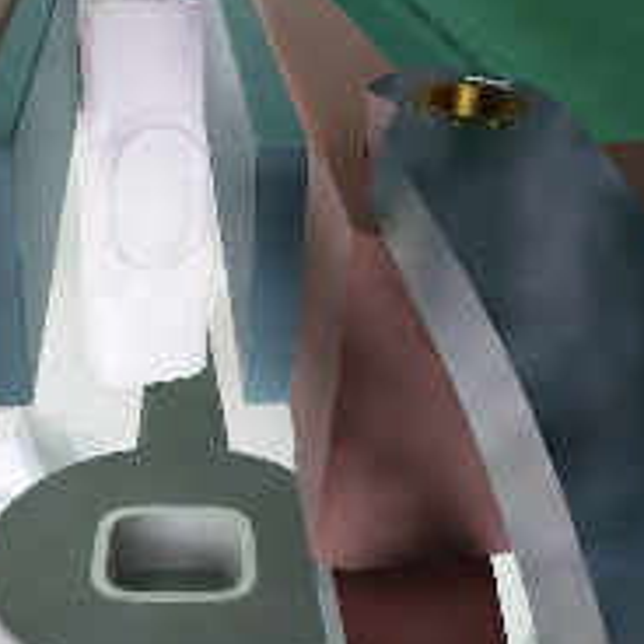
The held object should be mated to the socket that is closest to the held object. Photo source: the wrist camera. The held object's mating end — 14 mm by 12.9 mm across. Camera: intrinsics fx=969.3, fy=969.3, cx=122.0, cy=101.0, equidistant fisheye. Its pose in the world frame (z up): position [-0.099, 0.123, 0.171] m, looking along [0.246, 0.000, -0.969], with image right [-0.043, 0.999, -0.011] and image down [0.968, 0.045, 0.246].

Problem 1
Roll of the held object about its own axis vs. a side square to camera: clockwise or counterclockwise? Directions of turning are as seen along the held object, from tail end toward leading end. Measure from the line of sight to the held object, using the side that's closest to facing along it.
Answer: Counterclockwise
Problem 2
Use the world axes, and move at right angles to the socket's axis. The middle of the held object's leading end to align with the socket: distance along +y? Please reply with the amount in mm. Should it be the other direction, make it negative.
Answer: 3.4
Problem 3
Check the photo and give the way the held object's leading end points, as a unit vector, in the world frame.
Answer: [1.00, 0.06, -0.01]
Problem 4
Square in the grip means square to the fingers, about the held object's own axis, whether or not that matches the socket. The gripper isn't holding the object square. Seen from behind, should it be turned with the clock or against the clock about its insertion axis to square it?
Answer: It should be turned with the clock.
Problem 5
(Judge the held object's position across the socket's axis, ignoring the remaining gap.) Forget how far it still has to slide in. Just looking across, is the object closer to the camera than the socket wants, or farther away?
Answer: farther away
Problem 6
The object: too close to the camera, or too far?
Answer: Too far
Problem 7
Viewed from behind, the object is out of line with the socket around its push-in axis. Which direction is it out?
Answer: Counterclockwise
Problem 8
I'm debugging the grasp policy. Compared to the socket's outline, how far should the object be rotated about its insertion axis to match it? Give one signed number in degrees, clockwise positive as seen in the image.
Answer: 17°
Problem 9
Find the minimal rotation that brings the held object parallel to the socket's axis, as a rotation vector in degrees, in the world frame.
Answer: [0, -1, 0]
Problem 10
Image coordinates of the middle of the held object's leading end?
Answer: (144, 360)
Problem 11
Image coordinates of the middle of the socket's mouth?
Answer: (174, 551)
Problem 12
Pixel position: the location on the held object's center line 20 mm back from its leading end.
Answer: (142, 214)
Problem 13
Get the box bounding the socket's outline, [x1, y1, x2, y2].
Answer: [105, 513, 242, 592]
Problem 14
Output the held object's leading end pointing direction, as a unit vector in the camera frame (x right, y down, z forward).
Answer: [0.02, 0.97, 0.25]
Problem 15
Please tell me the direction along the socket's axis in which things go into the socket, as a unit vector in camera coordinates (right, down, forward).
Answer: [0.02, 0.97, 0.25]
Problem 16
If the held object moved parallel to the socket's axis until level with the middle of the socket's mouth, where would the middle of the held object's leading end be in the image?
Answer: (146, 492)
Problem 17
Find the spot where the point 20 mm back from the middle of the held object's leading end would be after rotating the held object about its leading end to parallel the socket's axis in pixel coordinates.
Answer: (141, 214)
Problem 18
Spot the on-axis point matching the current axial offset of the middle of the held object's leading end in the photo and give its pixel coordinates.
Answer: (175, 414)
